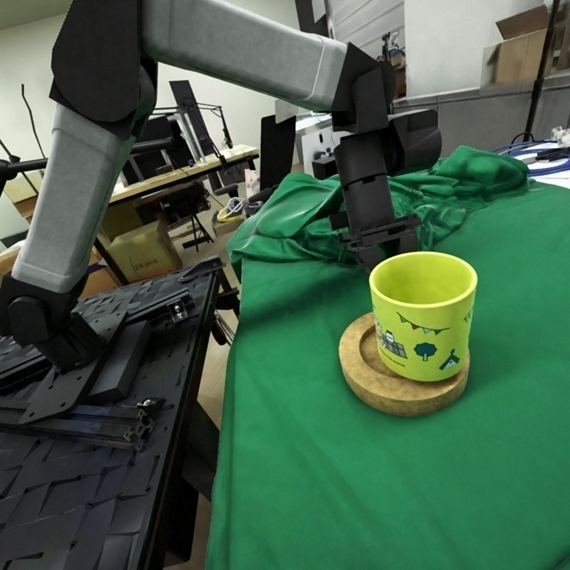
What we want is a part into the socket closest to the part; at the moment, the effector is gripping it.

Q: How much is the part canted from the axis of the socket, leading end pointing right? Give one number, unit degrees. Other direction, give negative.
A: 0

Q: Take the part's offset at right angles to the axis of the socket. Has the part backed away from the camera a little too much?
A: No

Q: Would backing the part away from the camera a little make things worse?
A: No

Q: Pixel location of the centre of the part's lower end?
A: (419, 349)

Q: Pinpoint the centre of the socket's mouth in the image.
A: (398, 346)

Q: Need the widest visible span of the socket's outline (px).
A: 84 px

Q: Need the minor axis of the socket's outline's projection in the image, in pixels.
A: 59 px

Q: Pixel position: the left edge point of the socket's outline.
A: (359, 344)

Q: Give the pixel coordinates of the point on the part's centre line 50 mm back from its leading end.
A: (419, 314)

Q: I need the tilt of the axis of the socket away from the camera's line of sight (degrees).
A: 42 degrees

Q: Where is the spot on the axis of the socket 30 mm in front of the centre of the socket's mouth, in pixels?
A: (397, 327)

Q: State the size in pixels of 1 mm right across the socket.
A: 0.9

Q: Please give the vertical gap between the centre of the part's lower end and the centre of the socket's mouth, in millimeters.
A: 12 mm
